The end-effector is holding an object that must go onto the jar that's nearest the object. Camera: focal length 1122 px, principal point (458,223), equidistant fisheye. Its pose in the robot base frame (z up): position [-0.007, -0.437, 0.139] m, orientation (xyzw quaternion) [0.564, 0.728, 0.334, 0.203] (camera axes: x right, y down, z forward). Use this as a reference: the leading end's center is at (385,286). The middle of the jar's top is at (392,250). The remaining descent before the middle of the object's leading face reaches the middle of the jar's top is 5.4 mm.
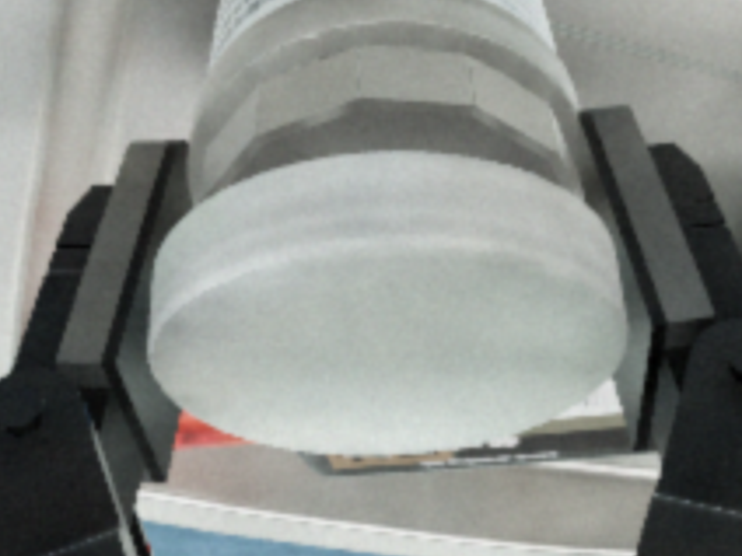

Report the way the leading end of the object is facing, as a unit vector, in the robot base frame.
[-0.20, -0.05, -0.98]

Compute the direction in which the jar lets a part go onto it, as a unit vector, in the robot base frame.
[0.00, 0.00, -1.00]

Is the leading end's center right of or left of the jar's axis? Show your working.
Leading end at (385,286), jar at (392,250)
Gap along the axis ≈ 5.4 mm
Pushed straight on, it lands at (383,251)
Its miss has a component of 8.5 px left
Scale that way ≈ 8.58 px/mm
Offset = 8.5 / 8.58 = 1.0 mm
Final answer: Left

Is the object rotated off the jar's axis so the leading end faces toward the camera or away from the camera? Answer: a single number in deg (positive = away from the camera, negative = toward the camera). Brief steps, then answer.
Leading end at (385,286)
10 mm back along its center line: (389,365)
If it were straight, that would be at (388,356)
The difference has a component of 11.4 px away from the camera
At about 5.59 px/mm, that's 11.4 / 5.59 = 2.0 mm
Its back end leans asin(2.0 / 10) = 12° that way, so its leading end points toward the camera
Final answer: -12

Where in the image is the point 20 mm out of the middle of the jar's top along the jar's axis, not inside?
(400,390)

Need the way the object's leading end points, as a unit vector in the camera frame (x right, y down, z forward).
[-0.07, -0.84, 0.53]

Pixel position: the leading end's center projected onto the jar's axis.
(394,285)
